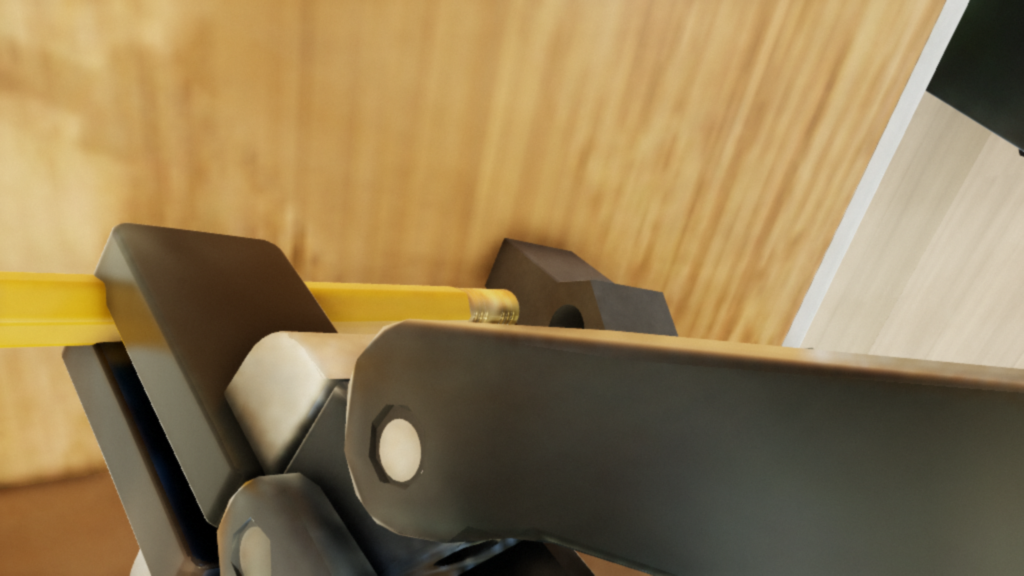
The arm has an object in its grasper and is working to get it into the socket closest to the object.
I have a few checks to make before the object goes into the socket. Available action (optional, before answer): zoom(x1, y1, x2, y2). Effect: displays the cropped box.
zoom(290, 180, 640, 530)
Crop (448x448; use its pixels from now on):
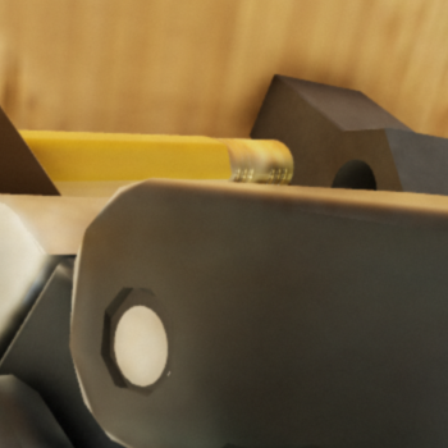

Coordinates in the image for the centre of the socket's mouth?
(353, 197)

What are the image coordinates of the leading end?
(273, 167)

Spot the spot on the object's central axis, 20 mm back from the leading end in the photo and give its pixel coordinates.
(173, 167)

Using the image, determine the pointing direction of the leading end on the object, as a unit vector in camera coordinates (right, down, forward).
[0.60, 0.02, 0.80]

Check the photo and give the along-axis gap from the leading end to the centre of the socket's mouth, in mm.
11.9

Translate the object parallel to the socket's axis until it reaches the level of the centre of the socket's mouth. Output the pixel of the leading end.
(340, 177)

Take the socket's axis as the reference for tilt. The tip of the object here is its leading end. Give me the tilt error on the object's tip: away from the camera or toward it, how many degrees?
Away from the camera, 18°

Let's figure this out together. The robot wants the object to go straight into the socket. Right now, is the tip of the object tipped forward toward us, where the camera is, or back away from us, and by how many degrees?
Back away from us, 18 degrees.

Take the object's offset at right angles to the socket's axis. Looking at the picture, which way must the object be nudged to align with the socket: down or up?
Down

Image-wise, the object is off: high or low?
High

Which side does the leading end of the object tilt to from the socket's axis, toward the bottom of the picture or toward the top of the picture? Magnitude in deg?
5° up

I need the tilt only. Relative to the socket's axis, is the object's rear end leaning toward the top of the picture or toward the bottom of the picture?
down

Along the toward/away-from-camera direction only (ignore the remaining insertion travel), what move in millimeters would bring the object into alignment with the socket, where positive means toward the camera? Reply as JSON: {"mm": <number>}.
{"mm": 3.4}

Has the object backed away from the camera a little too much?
Yes
